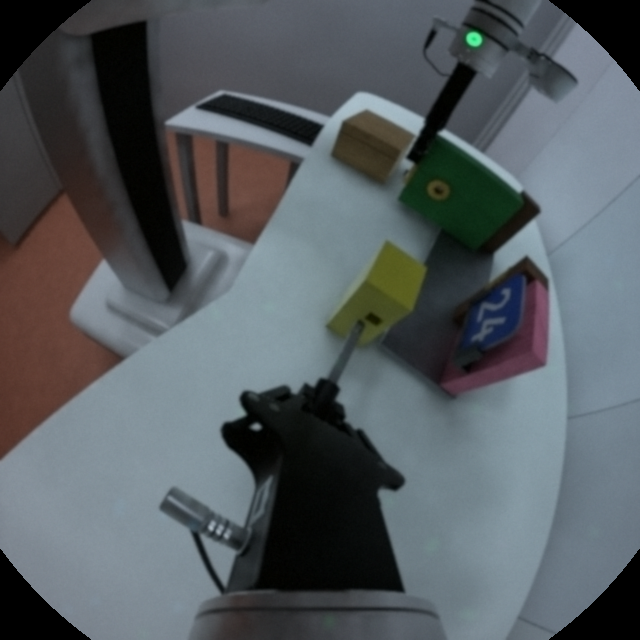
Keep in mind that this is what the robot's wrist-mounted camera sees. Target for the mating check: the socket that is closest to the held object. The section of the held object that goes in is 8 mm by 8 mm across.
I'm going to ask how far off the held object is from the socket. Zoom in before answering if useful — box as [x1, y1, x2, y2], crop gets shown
[320, 270, 420, 370]
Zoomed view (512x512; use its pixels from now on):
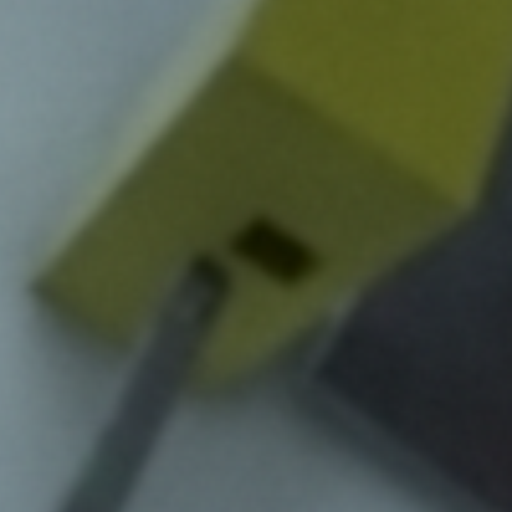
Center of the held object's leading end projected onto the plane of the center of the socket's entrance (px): [227, 228]
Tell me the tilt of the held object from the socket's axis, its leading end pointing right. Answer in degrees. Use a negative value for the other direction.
0
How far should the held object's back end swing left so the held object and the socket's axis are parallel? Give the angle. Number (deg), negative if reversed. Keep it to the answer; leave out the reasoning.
0
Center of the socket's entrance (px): [276, 253]
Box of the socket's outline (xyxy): [223, 214, 331, 291]
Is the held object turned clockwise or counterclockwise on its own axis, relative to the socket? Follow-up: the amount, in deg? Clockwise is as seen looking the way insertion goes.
Can't tell exactly from this view: probably between 33 deg clockwise and 11 deg counterclockwise. A closer look or another angle would help.
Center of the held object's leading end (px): [209, 264]
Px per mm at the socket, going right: 6.3
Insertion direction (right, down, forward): [0.46, -0.76, 0.45]
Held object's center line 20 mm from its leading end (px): [158, 367]
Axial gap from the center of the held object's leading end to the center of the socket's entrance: 7 mm
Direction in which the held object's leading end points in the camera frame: [0.45, -0.75, 0.48]
